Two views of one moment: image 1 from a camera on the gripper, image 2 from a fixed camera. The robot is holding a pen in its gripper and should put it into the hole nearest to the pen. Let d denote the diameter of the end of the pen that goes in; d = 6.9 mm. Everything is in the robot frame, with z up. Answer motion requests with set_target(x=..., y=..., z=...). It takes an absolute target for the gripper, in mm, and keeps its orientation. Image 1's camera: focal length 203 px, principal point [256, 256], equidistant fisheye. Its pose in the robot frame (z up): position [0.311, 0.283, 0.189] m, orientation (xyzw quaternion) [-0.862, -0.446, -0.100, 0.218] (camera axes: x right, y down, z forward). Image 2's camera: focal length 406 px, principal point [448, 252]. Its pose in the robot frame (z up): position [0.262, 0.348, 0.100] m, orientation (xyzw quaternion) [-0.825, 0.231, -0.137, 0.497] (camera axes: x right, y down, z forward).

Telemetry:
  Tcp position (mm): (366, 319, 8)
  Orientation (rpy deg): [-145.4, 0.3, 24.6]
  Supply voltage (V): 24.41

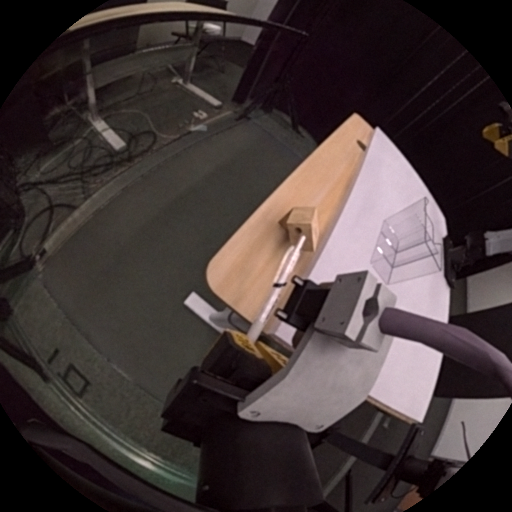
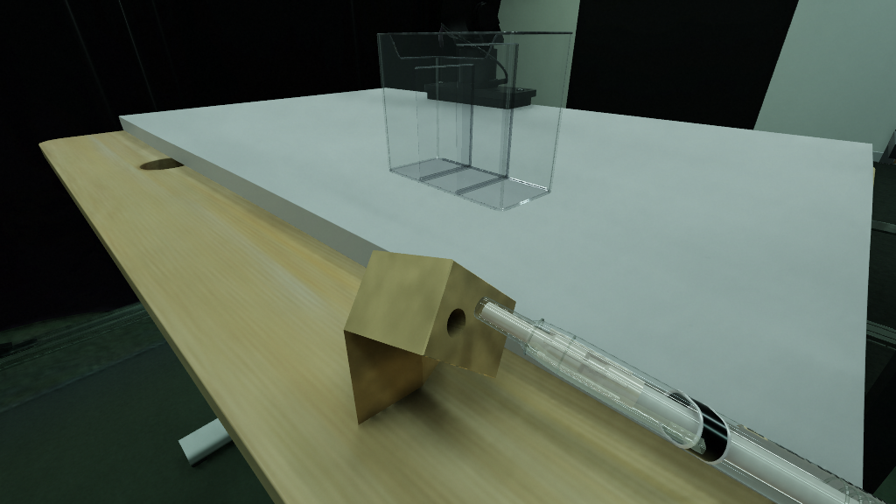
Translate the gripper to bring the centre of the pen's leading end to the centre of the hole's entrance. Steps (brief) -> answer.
Now at (366, 319, 8)
Move by (-8, -1, -3)
x: 366 - 8 = 358
y: 319 - 1 = 318
z: 8 - 3 = 5
Final answer: set_target(x=358, y=318, z=5)
